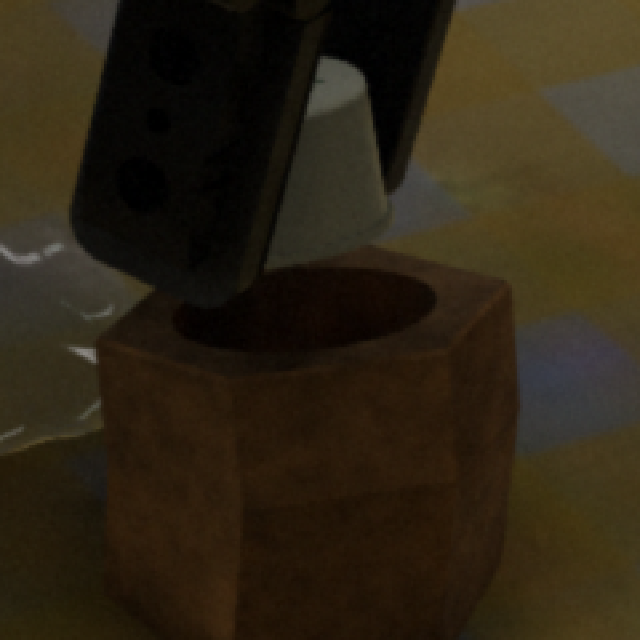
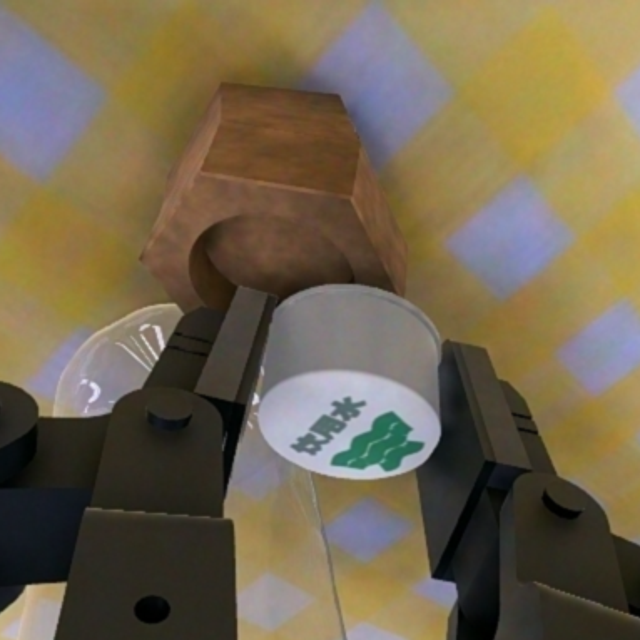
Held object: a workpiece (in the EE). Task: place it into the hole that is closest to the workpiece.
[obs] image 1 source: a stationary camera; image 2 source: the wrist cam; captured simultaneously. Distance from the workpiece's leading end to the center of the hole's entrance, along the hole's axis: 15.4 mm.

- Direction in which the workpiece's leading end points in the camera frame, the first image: [0.09, 0.94, 0.33]
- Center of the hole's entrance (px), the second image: (272, 282)
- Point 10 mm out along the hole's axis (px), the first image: (297, 230)
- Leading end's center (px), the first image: (261, 230)
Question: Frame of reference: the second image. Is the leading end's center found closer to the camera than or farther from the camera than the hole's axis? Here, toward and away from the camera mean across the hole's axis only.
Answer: Closer
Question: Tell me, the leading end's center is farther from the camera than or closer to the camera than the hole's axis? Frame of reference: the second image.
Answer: Closer
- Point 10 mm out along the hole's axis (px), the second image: (262, 319)
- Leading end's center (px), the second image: (352, 347)
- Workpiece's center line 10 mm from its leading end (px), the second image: (346, 392)
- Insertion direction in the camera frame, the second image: [0.09, -0.76, 0.65]
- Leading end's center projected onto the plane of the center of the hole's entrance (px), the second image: (360, 287)
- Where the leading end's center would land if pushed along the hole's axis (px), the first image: (273, 355)
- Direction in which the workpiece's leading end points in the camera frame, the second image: [0.09, -0.77, 0.63]
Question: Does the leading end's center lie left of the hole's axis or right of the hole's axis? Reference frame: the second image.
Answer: Right
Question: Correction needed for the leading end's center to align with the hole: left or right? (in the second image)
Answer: Left
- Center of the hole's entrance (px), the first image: (304, 308)
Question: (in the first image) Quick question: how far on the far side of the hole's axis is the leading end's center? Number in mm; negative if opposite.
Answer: -16.7
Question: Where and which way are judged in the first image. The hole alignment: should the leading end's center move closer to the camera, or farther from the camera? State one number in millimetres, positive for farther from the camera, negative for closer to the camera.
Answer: +16.7
